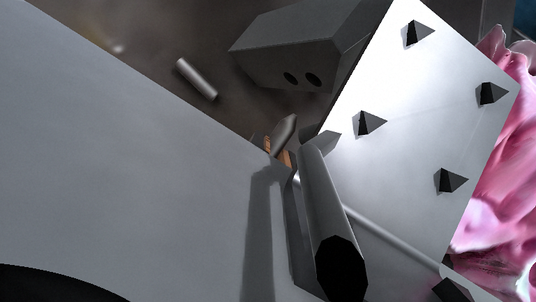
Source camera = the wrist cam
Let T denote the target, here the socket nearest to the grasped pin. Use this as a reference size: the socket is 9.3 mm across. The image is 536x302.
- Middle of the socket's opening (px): (313,79)

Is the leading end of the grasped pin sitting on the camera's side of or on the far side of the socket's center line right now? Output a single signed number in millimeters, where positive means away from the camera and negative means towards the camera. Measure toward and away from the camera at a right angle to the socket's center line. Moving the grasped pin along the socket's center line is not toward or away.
-0.8
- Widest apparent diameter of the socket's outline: 20 px
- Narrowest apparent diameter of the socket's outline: 9 px
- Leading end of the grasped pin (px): (295,114)
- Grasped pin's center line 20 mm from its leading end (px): (270,151)
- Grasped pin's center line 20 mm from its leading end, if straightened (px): (268,150)
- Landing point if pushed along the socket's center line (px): (319,83)
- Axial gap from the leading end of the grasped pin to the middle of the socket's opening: 18.6 mm
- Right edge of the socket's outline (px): (321,86)
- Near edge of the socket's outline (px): (316,76)

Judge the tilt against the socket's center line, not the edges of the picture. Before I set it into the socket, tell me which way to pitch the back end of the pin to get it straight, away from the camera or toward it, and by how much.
Toward the camera by 23°

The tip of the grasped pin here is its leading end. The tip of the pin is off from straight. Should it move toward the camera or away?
away
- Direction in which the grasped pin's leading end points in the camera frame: [0.54, -0.80, -0.24]
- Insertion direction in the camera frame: [0.60, -0.78, 0.16]
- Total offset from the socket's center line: 3.2 mm
